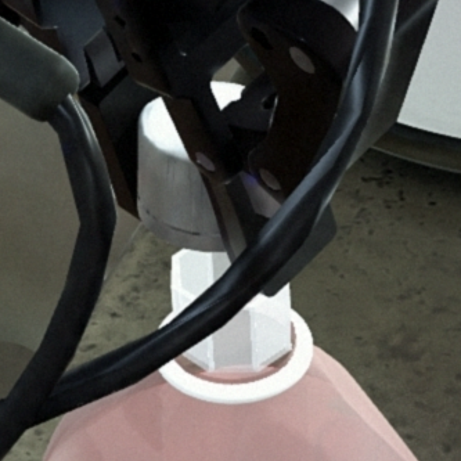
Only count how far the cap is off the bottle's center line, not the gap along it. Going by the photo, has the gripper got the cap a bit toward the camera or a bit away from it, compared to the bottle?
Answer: A bit away from the camera, 9.2 mm.
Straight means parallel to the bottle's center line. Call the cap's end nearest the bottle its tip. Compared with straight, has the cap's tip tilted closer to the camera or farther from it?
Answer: Closer to the camera.
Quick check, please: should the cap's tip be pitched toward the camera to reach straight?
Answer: No
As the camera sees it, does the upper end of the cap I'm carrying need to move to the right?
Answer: No
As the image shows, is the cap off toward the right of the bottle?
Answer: No
